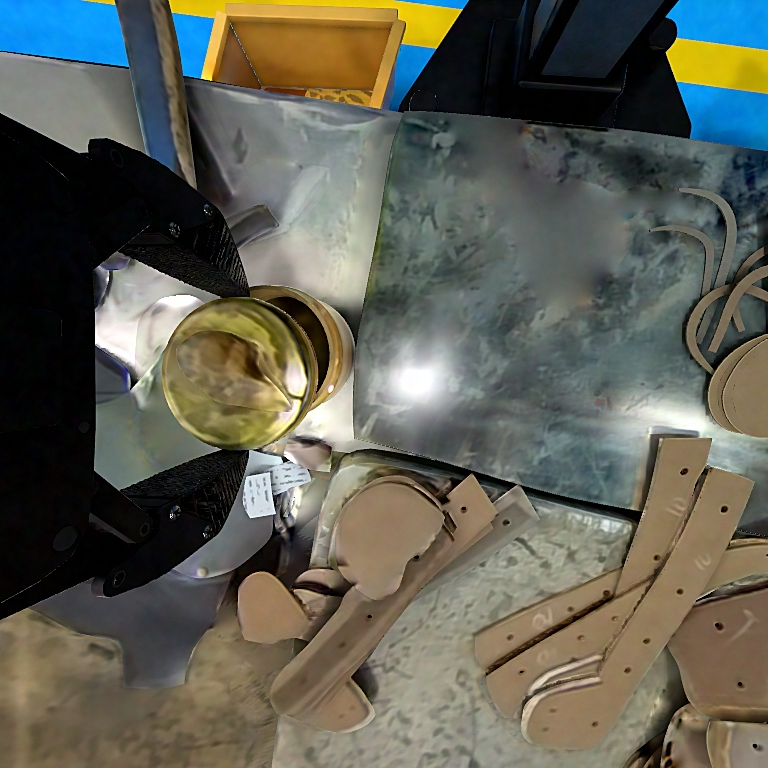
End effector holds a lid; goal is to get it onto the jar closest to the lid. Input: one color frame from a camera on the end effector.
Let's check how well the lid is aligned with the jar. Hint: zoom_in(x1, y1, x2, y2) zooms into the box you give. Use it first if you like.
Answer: zoom_in(50, 200, 400, 550)
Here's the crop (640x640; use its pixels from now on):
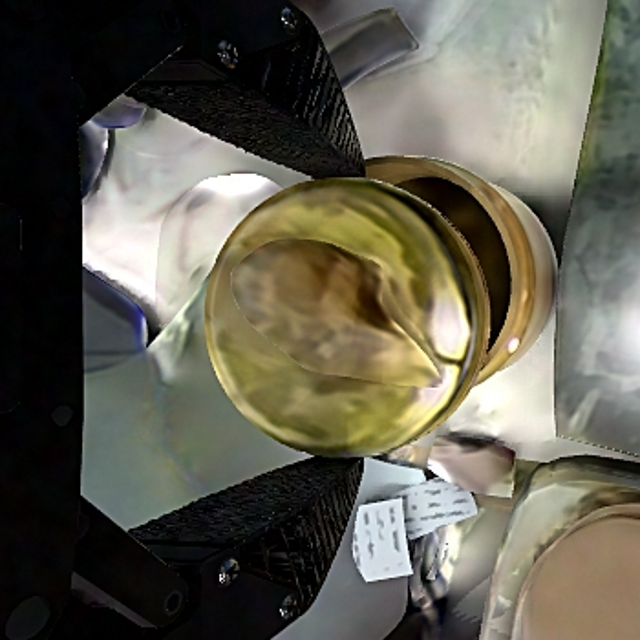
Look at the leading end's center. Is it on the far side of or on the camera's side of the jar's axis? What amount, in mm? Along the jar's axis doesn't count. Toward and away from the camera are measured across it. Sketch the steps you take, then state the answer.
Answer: Leading end at (356, 318), jar at (396, 281)
Gap along the axis ≈ 8.5 mm
Pushed straight on, it lands at (368, 316)
Its miss has a component of 32.8 px away from the camera
Scale that way ≈ 3.02 px/mm
Offset = 32.8 / 3.02 = 10.9 mm
Answer: far side, 10.9 mm
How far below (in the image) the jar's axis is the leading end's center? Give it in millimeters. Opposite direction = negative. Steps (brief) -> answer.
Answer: Leading end at (356, 318), jar at (396, 281)
Gap along the axis ≈ 8.5 mm
Pushed straight on, it lands at (368, 316)
Its miss has a component of 31.2 px down in the image
Scale that way ≈ 3.11 px/mm
Offset = 31.2 / 3.11 = 10.0 mm
Answer: 10.0
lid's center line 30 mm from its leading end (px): (300, 316)
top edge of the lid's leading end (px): (339, 183)
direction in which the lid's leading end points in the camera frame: [0.05, -0.01, 1.00]
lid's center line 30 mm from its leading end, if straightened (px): (301, 328)
